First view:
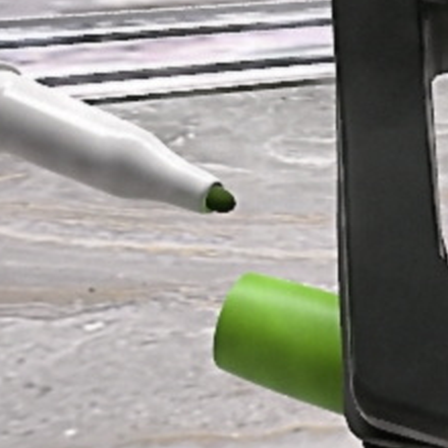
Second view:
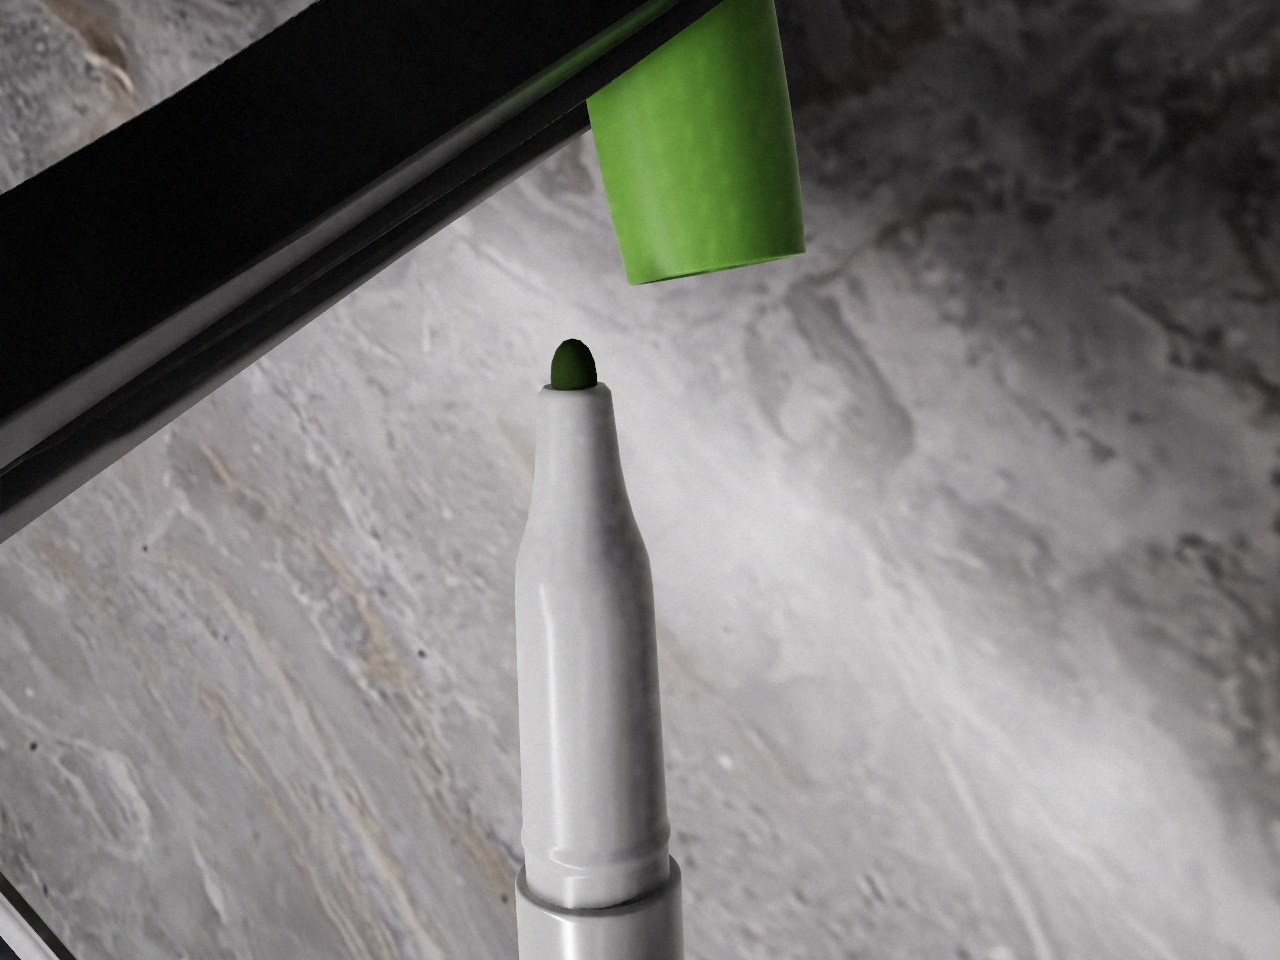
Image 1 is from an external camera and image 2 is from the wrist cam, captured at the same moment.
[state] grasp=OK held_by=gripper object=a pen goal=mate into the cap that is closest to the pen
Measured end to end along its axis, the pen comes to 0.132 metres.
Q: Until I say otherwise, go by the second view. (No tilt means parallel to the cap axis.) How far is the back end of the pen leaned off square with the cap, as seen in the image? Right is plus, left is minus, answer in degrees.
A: -8°

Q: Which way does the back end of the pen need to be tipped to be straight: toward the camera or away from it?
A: The back end needs to be tipped toward the camera.

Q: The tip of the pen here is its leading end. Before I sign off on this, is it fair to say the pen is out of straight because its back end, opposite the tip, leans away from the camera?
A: Yes

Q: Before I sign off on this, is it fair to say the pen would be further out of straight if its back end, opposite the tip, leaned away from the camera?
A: Yes

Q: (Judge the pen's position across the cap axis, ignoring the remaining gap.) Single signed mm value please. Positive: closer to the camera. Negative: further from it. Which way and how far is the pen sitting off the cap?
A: 8.1

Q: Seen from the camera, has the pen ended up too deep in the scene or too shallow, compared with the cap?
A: Too shallow

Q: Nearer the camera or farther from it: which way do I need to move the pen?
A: Farther from it.

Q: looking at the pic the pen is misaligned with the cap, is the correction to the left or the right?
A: to the right
